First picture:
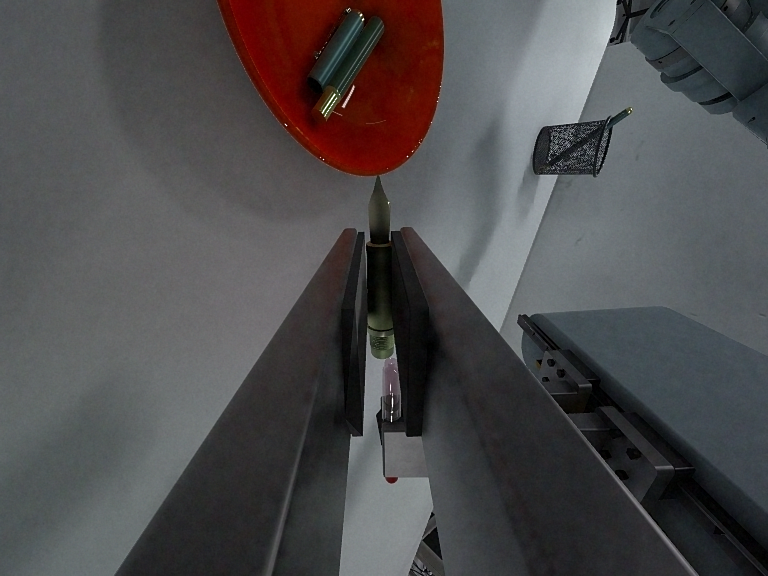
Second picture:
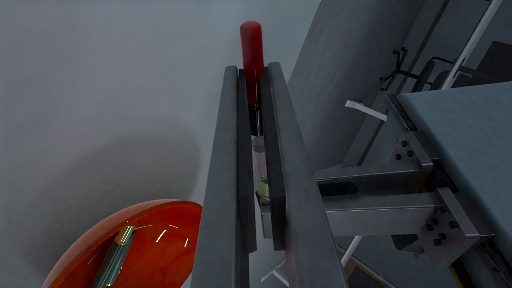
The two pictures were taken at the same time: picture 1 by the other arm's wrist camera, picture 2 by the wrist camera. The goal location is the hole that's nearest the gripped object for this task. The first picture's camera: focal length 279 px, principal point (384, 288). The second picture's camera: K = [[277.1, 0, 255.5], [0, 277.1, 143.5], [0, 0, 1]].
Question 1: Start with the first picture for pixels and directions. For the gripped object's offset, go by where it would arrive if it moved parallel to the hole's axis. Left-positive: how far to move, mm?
3.4 mm
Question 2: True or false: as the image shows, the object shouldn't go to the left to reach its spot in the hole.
False
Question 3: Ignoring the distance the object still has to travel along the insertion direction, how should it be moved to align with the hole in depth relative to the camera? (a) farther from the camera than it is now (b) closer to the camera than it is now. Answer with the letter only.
b
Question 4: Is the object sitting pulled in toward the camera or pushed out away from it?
Pushed out away from the camera, 2.7 mm.
